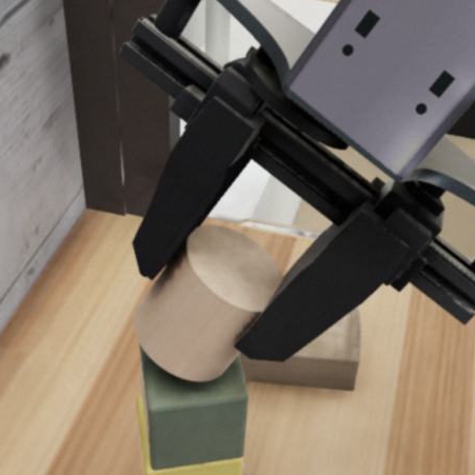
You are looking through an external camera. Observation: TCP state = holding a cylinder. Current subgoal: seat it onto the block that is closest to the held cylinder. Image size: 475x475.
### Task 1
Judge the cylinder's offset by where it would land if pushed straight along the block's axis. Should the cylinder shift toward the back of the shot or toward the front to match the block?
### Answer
Toward the front

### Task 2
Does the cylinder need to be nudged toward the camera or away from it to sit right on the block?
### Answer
Toward it

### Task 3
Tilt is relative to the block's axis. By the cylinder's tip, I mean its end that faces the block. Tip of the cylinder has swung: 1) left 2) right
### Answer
1

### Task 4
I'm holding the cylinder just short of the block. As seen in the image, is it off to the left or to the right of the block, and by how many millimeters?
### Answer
To the left, 3 mm

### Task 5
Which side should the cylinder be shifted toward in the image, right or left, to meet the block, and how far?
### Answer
Right, 3 mm

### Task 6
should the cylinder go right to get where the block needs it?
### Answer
yes
